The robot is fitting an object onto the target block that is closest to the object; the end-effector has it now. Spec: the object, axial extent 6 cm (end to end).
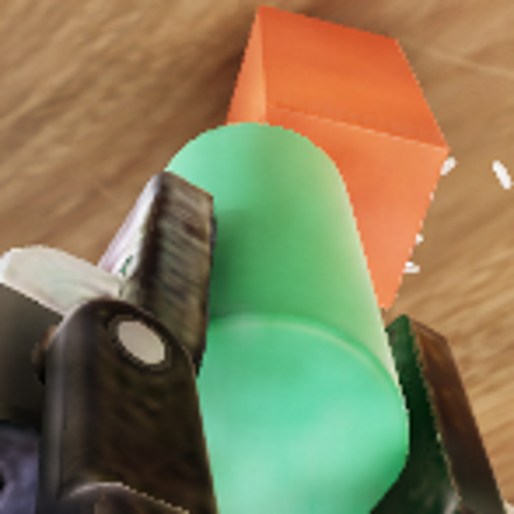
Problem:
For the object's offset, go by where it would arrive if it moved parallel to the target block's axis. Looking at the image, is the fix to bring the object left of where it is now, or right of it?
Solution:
The fix is to bring it right.

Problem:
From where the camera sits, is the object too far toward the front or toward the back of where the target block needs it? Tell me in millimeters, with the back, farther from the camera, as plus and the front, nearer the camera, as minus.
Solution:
-3 mm

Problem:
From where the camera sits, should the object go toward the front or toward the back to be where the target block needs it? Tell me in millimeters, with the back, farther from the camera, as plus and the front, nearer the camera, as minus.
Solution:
+3 mm
